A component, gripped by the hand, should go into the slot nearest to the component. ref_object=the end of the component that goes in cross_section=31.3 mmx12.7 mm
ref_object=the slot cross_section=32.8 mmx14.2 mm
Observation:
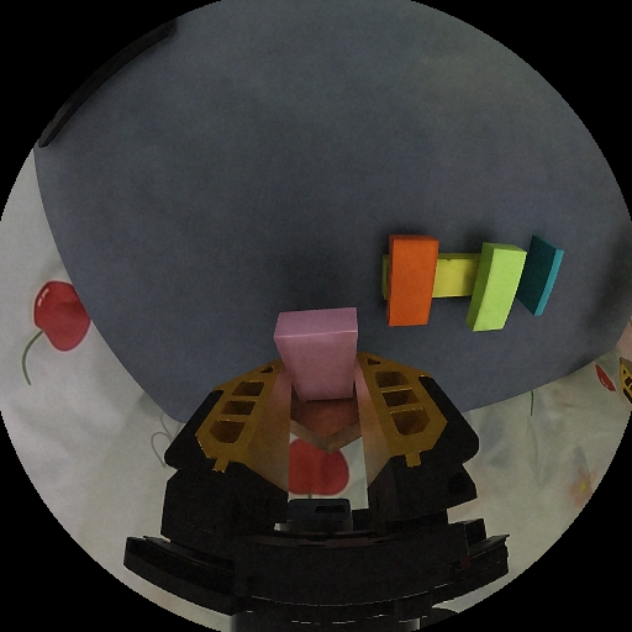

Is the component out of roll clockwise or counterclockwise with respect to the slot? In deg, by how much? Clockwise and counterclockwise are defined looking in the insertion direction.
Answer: 2 degrees counterclockwise

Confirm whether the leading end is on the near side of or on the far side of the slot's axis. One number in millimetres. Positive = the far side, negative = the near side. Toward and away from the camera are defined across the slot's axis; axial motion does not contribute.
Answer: 0.3

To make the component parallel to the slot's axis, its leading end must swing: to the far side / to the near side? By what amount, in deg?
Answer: 11 degrees to the near side

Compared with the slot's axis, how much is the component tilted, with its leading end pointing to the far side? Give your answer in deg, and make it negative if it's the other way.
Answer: 11
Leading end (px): (326, 390)
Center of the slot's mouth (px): (327, 392)
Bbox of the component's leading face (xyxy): [300, 379, 353, 401]
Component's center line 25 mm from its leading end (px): (323, 370)
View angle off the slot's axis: 35 degrees
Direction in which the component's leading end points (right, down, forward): [0.10, 0.68, 0.73]
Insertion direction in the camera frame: [0.12, 0.80, 0.58]
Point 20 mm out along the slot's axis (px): (324, 371)
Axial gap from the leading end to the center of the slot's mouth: 1.7 mm
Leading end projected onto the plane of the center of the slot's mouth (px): (326, 392)
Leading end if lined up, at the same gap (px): (327, 391)
